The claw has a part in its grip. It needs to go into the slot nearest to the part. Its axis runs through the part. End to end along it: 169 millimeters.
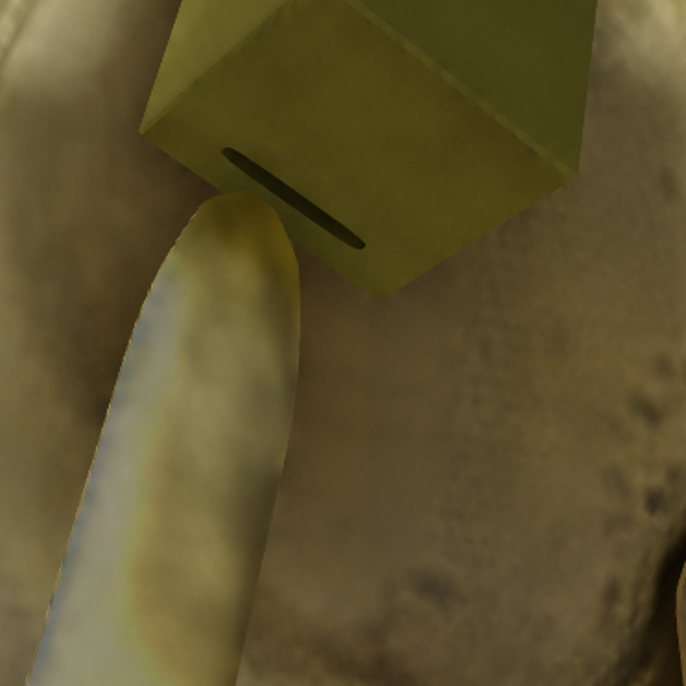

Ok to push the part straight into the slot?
No. Shift the part 3 mm to the right and 6 mm away from the viewer. Then slide it straight in.
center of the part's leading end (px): [260, 201]
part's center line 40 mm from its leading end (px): [168, 541]
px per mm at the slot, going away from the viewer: 6.7
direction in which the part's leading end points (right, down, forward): [0.18, -0.78, 0.59]
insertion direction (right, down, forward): [0.18, -0.80, 0.58]
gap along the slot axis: 7 mm
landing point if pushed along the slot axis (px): [273, 150]
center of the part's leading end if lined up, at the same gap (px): [282, 250]
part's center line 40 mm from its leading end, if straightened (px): [169, 547]
